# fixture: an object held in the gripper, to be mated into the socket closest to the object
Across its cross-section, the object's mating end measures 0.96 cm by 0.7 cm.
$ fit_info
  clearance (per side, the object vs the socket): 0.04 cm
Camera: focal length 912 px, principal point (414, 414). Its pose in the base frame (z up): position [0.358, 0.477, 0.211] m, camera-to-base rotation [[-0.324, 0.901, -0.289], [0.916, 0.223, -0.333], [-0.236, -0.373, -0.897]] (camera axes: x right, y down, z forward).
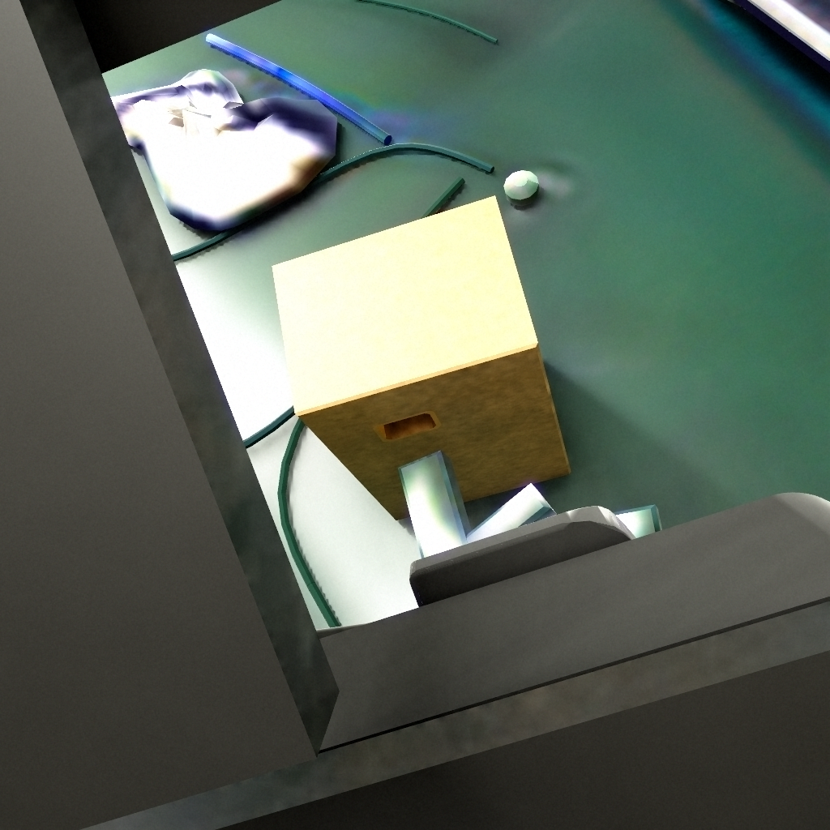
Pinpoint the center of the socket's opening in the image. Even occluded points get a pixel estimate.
(407, 426)
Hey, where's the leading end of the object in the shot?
(424, 462)
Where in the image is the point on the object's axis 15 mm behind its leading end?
(440, 535)
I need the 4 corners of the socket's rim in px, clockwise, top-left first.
(377, 426), (428, 412), (437, 426), (387, 440)
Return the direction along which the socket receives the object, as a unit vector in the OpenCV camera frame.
[-0.19, -0.89, 0.42]
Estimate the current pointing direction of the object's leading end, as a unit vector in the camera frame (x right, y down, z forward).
[-0.19, -0.88, 0.44]
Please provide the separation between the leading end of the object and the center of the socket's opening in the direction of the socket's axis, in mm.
7.7 mm
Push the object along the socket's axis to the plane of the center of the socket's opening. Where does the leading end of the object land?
(416, 426)
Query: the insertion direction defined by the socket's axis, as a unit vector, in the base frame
[-0.86, -0.51, 0.00]
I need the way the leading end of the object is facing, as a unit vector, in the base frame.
[-0.86, -0.52, -0.02]
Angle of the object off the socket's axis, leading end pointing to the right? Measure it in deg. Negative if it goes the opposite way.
0
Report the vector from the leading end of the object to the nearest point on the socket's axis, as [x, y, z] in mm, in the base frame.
[0.8, -1.4, 0.8]
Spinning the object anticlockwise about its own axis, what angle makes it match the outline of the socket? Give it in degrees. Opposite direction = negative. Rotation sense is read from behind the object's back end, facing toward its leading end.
-9
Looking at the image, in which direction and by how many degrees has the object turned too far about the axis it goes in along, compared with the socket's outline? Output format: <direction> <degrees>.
counterclockwise 9
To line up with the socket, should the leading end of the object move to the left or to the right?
left
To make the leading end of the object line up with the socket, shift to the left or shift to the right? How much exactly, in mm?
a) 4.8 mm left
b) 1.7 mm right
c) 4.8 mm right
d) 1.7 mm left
d
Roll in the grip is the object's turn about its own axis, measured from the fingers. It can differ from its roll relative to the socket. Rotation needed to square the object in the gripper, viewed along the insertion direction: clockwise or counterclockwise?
Clockwise
